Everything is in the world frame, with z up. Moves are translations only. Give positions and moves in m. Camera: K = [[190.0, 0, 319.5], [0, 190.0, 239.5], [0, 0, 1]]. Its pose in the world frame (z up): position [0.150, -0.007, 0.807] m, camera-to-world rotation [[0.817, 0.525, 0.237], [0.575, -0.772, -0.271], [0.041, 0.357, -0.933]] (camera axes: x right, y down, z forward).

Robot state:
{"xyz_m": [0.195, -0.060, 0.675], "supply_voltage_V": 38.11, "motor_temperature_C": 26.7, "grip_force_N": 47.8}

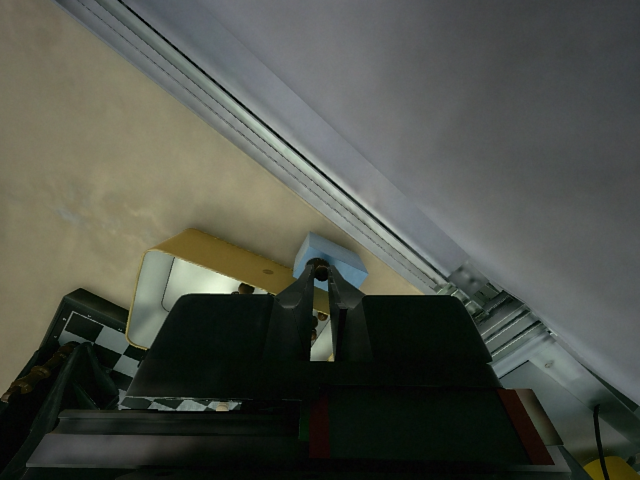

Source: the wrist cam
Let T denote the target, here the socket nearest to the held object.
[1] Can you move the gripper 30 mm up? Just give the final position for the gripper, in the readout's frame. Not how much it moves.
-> [0.195, -0.060, 0.705]
